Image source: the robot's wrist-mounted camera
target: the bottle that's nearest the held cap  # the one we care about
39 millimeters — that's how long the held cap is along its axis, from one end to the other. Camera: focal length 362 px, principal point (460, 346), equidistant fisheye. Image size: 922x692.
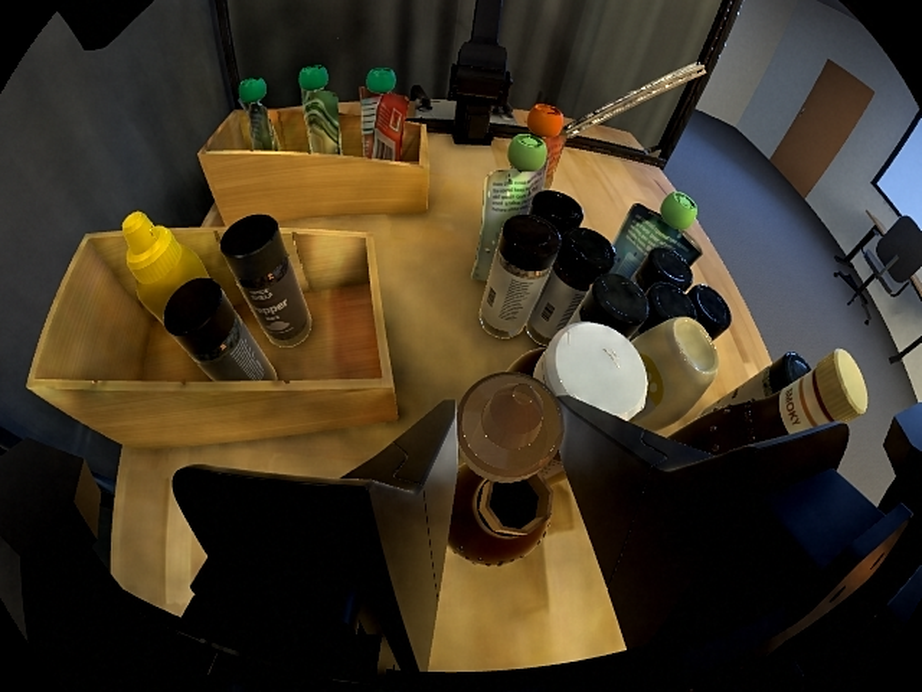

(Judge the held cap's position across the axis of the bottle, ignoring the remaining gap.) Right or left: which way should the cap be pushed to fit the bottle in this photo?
It should be pushed to the right.
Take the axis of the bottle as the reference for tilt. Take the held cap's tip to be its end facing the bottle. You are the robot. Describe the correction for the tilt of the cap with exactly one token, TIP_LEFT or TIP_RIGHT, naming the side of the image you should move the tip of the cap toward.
TIP_LEFT
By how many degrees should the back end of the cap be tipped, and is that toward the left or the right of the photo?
8°, toward the right.
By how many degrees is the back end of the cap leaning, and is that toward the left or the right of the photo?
8°, toward the left.
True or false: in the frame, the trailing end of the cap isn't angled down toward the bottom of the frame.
False
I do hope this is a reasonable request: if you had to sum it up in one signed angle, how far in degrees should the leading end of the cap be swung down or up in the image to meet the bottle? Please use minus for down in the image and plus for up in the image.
-4°
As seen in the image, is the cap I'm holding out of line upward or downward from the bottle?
upward
